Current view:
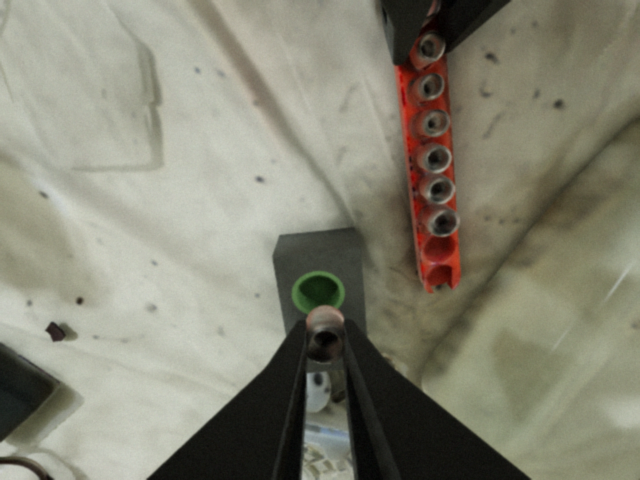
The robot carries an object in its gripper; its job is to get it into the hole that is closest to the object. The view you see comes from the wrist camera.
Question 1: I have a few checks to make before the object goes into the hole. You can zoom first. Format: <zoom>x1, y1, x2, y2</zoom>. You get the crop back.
<zoom>260, 240, 400, 380</zoom>
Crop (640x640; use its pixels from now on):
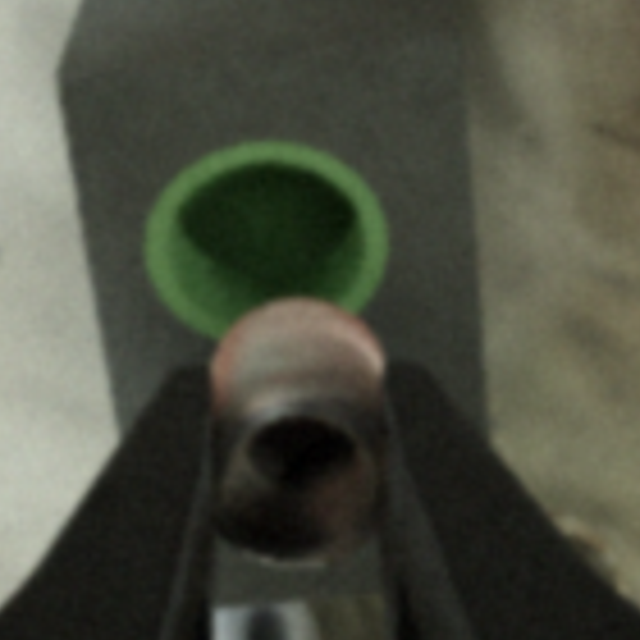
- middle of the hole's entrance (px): (266, 247)
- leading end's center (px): (298, 379)
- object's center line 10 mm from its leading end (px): (301, 436)
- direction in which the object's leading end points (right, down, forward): [-0.01, -0.17, 0.98]
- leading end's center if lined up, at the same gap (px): (265, 379)
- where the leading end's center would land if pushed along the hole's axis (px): (294, 247)
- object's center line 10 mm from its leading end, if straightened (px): (300, 458)
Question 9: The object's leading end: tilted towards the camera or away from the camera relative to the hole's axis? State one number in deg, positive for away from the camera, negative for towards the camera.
10
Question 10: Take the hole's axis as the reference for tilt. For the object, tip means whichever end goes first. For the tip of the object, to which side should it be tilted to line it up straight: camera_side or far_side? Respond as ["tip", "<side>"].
["tip", "camera_side"]
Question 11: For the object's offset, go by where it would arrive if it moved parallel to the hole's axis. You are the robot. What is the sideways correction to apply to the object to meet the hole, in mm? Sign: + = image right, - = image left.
-2.6 mm
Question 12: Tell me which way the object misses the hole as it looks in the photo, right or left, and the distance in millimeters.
Right, 2.6 millimeters
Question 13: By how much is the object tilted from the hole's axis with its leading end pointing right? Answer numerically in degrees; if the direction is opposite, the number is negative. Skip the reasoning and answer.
0
